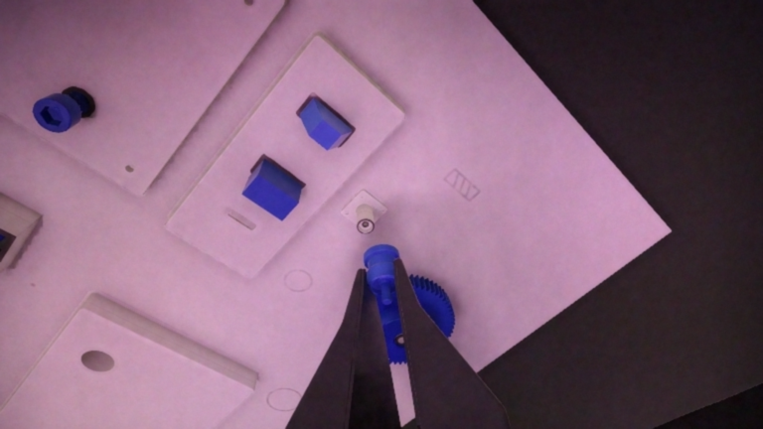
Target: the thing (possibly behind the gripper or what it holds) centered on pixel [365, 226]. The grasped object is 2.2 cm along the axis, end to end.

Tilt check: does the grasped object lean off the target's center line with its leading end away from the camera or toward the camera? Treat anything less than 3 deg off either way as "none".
Toward
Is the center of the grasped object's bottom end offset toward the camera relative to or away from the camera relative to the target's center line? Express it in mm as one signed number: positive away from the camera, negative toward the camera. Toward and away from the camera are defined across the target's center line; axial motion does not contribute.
-5.3
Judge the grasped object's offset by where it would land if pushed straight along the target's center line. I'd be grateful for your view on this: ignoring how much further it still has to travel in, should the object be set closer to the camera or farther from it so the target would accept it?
farther
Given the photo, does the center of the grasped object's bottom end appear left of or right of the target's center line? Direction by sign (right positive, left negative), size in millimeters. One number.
5.4
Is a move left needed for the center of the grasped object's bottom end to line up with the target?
Yes
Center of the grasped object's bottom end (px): x=381, y=254
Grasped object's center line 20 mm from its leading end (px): x=386, y=296
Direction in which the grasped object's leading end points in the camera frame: [-0.11, -0.73, 0.67]
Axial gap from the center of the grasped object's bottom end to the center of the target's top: 31.2 mm
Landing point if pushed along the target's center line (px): x=375, y=216
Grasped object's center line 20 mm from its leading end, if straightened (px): x=385, y=286
